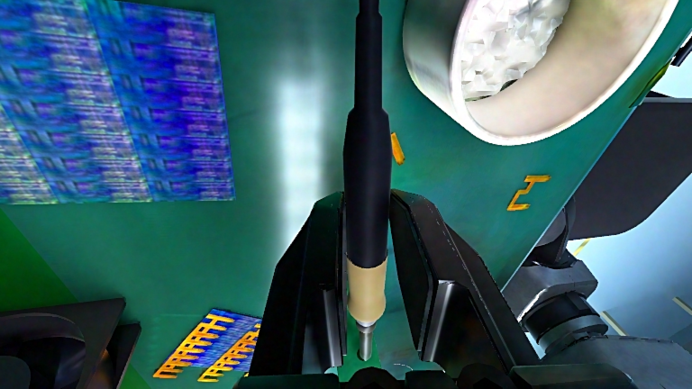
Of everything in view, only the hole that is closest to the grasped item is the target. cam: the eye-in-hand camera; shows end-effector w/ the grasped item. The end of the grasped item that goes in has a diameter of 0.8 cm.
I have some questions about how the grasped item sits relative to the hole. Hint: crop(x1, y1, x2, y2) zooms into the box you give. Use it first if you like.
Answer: crop(300, 289, 400, 389)
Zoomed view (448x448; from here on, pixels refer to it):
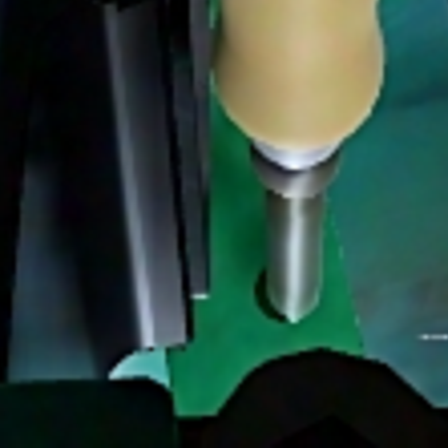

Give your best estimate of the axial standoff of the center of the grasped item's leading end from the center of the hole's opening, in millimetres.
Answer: 2

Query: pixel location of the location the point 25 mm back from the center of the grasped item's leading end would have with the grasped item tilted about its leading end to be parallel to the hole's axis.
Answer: [293, 246]

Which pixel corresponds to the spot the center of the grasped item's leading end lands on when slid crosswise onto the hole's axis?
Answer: [281, 286]

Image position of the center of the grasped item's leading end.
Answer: [293, 318]

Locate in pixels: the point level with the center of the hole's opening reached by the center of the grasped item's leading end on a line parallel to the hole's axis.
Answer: [293, 323]

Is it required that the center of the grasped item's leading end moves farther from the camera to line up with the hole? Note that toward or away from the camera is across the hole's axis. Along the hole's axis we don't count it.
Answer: Yes

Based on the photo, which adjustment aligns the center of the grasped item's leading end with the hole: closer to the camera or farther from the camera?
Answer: Farther

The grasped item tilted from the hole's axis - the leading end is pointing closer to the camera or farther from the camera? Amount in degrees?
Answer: 2° farther

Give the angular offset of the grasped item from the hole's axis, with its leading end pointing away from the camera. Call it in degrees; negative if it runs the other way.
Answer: 2

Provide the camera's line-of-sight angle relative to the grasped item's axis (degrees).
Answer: 19

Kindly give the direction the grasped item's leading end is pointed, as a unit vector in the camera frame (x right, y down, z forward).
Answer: [0.04, 0.76, 0.65]

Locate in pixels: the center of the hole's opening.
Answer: [281, 291]

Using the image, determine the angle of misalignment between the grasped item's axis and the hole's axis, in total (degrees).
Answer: 2
